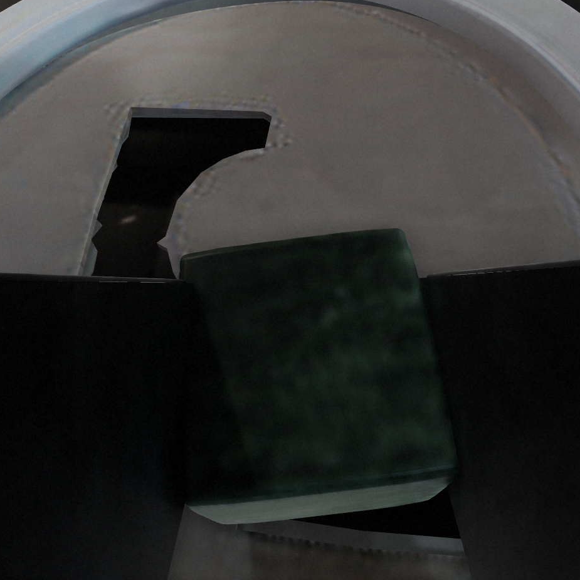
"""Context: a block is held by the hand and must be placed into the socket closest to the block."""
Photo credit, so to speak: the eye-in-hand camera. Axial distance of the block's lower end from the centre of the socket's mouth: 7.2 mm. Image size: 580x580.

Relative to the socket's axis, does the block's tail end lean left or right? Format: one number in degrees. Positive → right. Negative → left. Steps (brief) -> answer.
Bottom at [311, 407]
20 mm back along its center line: [307, 371]
If it were straight, that would be at [308, 366]
The difference has a component of 0.8 px left
At about 7.87 px/mm, that's 0.8 / 7.87 = 0.1 mm
Its tail end leans asin(0.1 / 20) = 0° that way
=> 0
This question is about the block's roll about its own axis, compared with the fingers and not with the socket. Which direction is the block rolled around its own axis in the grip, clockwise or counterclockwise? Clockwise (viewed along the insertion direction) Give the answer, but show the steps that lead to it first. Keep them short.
Across its bottom, its midline runs from [216, 419] to [407, 396]
Square in the fingers, that would run from [216, 408] to [409, 407]
So it's rolled about 6° counterclockwise
=> Counterclockwise
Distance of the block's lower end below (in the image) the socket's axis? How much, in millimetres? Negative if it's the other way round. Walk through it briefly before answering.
Bottom at [311, 407], socket at [360, 424]
Gap along the axis ≈ 7.2 mm
Pushed straight in, it lands at [312, 419]
Its miss has a component of 6.1 px up in the image
Scale that way ≈ 6.44 px/mm
Offset = 6.1 / 6.44 = 0.9 mm
=> -0.9
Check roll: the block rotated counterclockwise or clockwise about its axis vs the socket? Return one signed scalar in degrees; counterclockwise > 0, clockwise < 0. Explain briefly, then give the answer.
Across its bottom, its midline runs from [216, 419] to [407, 396]
Matched to the socket, that would run from [217, 400] to [410, 415]
So it's rolled about 11° counterclockwise
=> 11
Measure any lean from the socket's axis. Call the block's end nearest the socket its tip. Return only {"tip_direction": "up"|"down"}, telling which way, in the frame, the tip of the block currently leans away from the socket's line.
{"tip_direction": "up"}
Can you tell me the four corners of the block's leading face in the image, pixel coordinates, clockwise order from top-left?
[212, 327], [388, 306], [430, 503], [220, 528]
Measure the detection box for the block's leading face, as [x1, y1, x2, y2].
[212, 306, 430, 528]
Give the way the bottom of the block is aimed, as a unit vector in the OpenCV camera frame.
[0.08, 0.54, 0.83]
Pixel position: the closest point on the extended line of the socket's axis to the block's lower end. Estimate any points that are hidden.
[362, 413]
